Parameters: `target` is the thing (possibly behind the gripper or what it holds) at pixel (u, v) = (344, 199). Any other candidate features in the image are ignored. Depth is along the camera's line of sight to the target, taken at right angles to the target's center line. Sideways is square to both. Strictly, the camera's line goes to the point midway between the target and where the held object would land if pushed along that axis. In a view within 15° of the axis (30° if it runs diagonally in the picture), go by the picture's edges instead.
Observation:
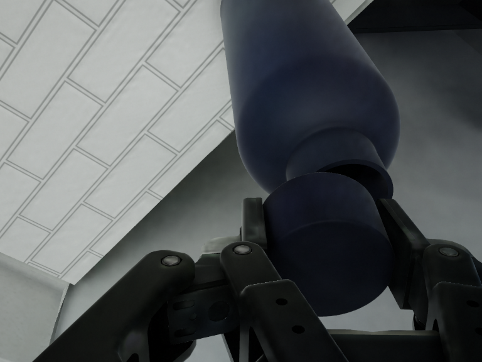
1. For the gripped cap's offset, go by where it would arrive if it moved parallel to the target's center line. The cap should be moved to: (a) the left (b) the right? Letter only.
b

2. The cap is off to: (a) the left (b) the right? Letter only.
a

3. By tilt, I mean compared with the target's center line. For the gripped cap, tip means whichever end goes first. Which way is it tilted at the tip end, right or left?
right

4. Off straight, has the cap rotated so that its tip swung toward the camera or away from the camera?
Away from the camera

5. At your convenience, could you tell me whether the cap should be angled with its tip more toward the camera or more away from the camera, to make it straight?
Toward

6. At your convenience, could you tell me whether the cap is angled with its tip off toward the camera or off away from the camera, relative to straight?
Away
